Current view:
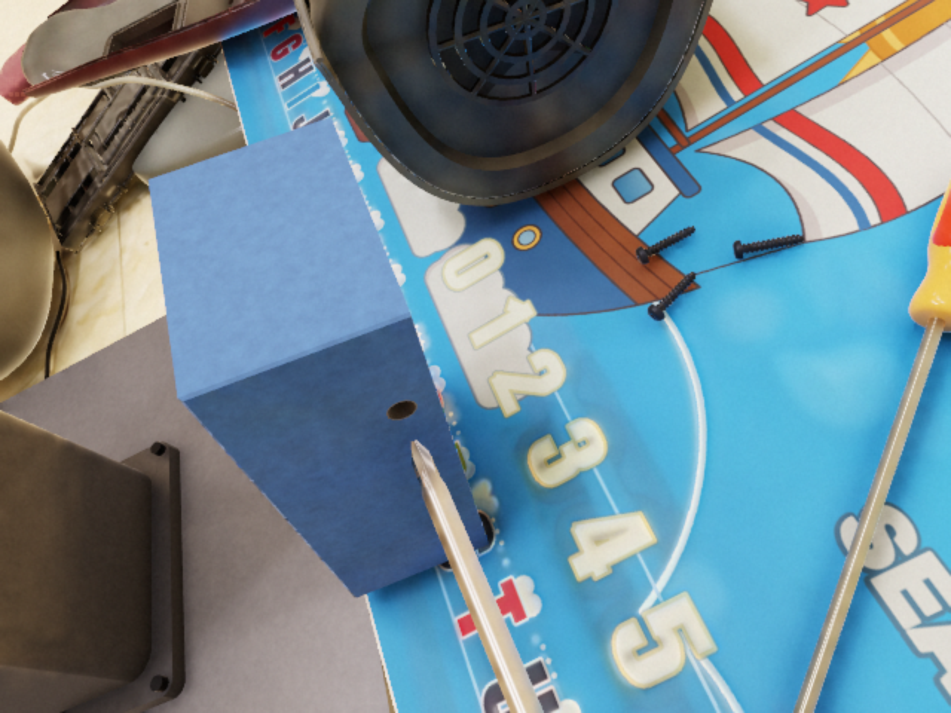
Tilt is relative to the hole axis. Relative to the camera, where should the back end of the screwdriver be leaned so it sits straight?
Toward the camera
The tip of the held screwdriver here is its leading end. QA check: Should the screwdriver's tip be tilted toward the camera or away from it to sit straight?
The tip should be tilted 5° away from the camera.
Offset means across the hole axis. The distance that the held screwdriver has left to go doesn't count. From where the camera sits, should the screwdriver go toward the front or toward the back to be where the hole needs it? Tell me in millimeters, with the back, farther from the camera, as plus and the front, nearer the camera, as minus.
-4 mm
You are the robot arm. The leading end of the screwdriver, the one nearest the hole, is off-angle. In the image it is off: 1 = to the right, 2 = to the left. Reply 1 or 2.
2
